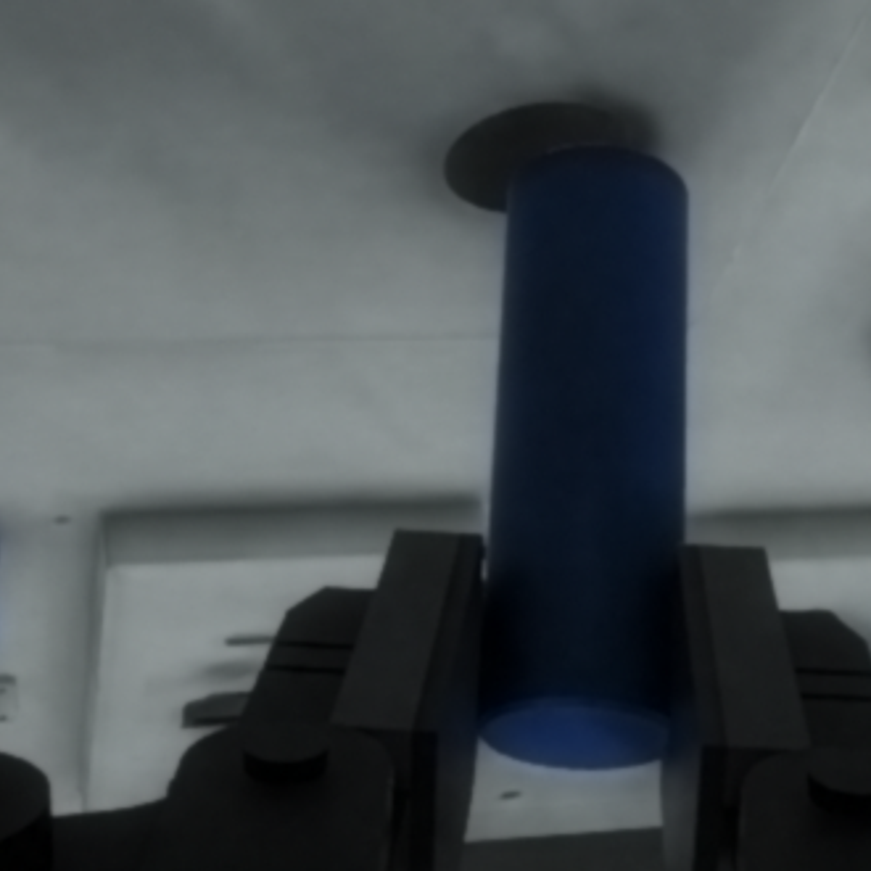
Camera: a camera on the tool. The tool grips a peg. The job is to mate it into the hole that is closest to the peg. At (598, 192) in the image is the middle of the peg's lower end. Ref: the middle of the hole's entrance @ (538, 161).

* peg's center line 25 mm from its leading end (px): (587, 445)
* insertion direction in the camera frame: [-0.14, -0.88, 0.46]
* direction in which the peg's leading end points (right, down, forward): [0.05, -0.88, 0.46]
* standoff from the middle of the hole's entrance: 4 mm
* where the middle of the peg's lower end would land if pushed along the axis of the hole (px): (591, 154)
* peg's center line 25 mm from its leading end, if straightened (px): (645, 443)
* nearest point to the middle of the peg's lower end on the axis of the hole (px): (545, 199)
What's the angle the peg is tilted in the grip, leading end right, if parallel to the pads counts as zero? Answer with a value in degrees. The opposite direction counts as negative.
0
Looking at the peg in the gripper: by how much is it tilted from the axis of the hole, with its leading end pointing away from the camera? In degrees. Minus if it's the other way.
1
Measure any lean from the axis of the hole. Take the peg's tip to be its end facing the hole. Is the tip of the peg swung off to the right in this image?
Yes.
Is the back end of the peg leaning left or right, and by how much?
Left, 11°
